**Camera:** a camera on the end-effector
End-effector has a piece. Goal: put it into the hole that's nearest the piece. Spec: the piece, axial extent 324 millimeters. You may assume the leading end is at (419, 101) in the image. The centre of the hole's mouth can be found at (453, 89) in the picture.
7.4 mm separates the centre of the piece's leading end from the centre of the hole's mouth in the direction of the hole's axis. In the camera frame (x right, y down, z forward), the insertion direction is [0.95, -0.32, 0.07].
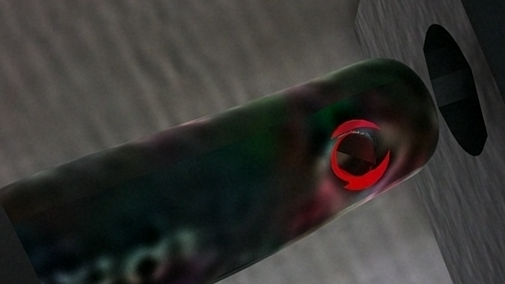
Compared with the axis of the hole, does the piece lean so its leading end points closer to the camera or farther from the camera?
farther
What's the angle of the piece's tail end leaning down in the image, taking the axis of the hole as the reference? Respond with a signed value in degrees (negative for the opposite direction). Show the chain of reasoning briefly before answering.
Leading end at (419, 101)
50 mm back along its center line: (197, 204)
If it were straight, that would be at (185, 181)
The difference has a component of 24.7 px down in the image
At about 5.13 px/mm, that's 24.7 / 5.13 = 4.8 mm
Its tail end leans asin(4.8 / 50) = 6° that way, so its leading end points up in the image
So: 6
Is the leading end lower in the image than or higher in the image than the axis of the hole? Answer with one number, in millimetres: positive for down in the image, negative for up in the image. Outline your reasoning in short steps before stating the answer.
Leading end at (419, 101), hole at (453, 89)
Gap along the axis ≈ 7.4 mm
Pushed straight in, it lands at (453, 90)
Its miss has a component of 0.6 px down in the image
Scale that way ≈ 4.92 px/mm
Offset = 0.6 / 4.92 = 0.1 mm
So: 0.1
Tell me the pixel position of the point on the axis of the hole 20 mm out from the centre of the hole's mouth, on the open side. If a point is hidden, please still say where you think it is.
(361, 121)
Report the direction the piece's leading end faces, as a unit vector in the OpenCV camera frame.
[0.89, -0.40, 0.22]
